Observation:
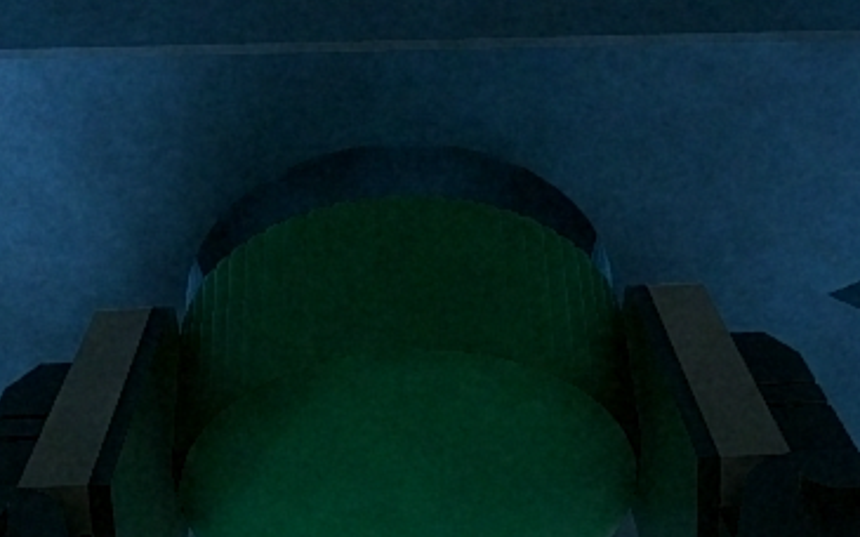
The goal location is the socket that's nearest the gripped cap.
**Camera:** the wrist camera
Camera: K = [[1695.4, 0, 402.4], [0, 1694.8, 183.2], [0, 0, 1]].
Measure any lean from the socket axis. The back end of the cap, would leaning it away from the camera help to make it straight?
No
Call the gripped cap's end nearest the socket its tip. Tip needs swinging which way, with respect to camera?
Away from the camera.
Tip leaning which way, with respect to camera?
Toward the camera.
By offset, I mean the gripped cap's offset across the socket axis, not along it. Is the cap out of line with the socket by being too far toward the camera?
Yes
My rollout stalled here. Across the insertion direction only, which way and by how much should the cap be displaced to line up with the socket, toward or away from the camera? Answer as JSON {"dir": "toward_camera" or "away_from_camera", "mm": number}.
{"dir": "away_from_camera", "mm": 4}
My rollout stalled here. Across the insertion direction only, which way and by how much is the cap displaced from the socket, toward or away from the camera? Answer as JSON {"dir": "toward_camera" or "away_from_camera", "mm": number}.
{"dir": "toward_camera", "mm": 4}
